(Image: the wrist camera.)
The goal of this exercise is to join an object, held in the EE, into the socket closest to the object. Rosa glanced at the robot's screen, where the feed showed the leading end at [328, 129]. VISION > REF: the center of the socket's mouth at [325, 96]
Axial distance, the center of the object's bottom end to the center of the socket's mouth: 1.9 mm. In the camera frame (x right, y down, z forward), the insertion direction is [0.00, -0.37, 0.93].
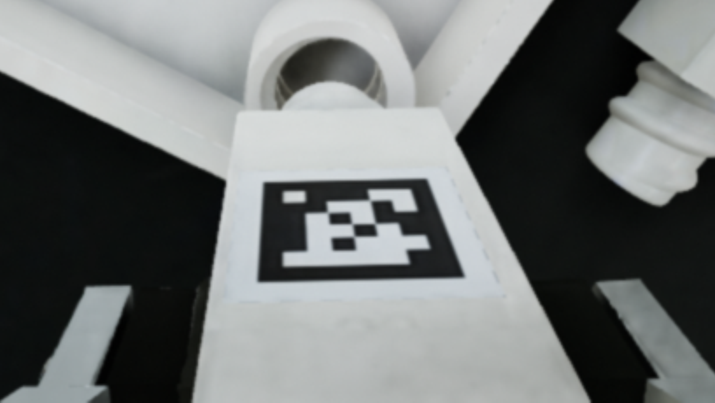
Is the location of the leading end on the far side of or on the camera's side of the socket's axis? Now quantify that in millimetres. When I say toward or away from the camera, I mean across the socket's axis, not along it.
far side, 5.9 mm

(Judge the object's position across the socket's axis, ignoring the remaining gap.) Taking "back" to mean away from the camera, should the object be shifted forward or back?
forward

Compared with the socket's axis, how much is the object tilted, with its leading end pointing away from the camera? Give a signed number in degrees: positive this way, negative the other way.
0.9

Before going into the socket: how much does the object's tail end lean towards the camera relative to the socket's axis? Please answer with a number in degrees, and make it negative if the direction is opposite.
0.9

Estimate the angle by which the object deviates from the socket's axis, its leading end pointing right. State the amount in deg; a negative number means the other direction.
-1.0

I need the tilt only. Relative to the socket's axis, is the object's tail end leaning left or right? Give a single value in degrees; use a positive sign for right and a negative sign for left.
1.0

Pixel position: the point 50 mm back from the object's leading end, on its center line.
[351, 296]

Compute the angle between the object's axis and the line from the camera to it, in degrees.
24.6°

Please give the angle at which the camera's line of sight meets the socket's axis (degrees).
22.8°

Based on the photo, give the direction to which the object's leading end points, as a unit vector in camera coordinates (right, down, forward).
[-0.02, -0.36, 0.93]

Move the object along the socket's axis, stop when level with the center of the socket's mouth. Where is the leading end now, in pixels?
[328, 124]
